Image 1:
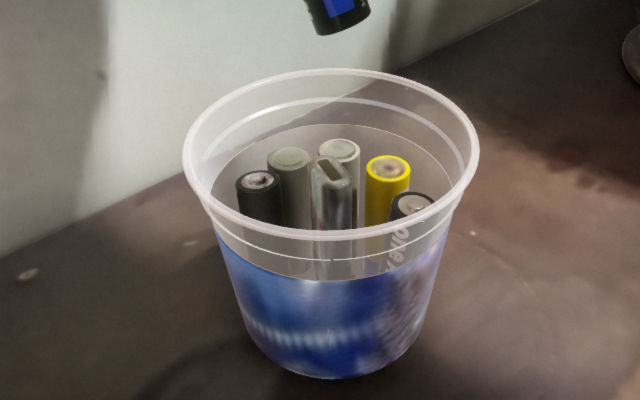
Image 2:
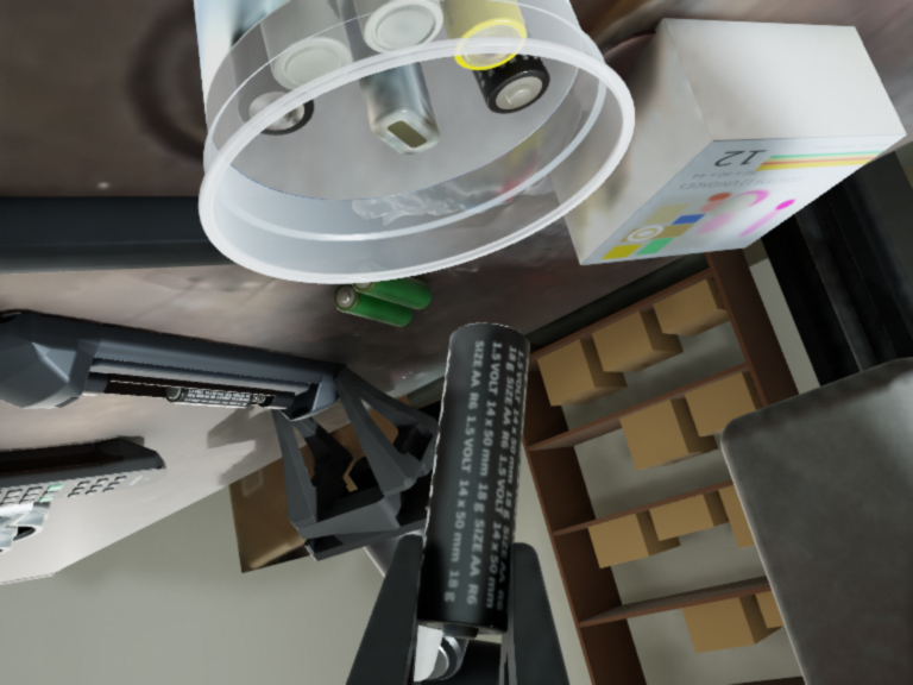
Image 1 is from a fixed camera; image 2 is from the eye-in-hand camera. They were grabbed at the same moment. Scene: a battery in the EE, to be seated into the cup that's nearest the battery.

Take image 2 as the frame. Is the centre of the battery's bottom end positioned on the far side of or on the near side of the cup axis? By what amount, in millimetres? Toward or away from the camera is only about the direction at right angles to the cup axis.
0 mm
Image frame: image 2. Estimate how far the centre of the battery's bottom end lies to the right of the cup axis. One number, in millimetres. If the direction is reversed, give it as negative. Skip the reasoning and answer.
4
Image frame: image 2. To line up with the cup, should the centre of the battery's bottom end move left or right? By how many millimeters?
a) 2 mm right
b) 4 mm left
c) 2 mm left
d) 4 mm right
b
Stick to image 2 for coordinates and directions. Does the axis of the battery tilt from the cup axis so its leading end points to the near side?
no
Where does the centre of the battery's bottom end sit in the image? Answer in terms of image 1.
(344, 25)
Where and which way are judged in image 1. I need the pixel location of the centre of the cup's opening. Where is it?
(329, 135)
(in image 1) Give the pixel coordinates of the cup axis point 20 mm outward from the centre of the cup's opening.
(327, 69)
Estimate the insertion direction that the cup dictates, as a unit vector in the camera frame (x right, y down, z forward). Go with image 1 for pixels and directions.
[0.03, 0.76, 0.65]
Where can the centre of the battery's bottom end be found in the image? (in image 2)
(490, 338)
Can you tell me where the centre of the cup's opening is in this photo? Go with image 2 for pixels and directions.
(424, 191)
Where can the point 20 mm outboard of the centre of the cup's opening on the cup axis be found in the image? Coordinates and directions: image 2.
(450, 287)
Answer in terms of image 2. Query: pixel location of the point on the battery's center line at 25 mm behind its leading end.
(476, 475)
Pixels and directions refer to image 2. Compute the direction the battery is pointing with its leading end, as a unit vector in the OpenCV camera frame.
[0.11, -0.89, 0.44]
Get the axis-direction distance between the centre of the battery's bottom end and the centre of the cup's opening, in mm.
31
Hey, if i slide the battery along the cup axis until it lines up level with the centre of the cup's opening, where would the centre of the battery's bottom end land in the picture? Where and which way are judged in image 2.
(446, 184)
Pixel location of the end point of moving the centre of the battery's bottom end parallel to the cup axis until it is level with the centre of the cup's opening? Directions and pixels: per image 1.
(344, 133)
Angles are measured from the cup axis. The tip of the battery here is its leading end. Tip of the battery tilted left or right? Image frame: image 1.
Right
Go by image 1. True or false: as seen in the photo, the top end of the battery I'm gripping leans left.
True
